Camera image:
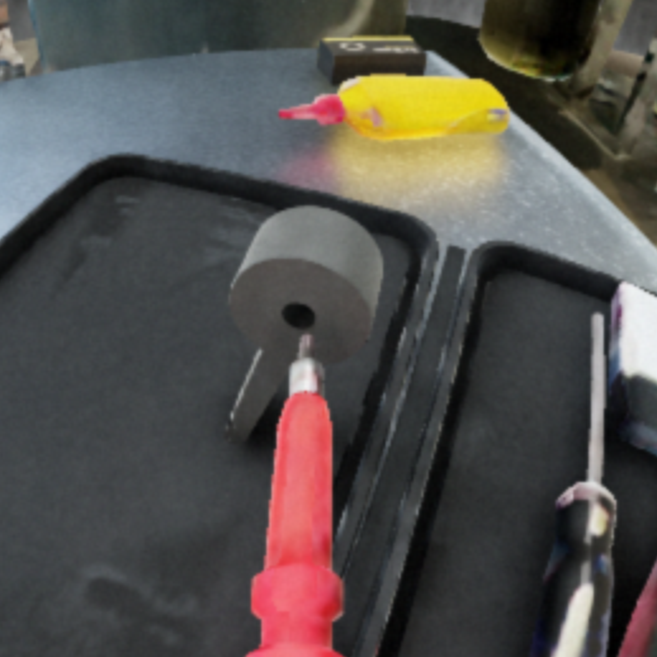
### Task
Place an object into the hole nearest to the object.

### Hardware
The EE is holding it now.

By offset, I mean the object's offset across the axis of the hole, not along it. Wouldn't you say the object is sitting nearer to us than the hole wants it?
No
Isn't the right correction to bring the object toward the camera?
Yes
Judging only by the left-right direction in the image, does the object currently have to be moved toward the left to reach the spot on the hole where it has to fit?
Yes
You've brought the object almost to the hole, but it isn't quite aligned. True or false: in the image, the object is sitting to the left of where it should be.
False
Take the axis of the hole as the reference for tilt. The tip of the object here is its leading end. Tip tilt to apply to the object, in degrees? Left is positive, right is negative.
-11°
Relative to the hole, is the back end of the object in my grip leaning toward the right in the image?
Yes
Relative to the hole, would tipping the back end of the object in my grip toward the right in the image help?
No
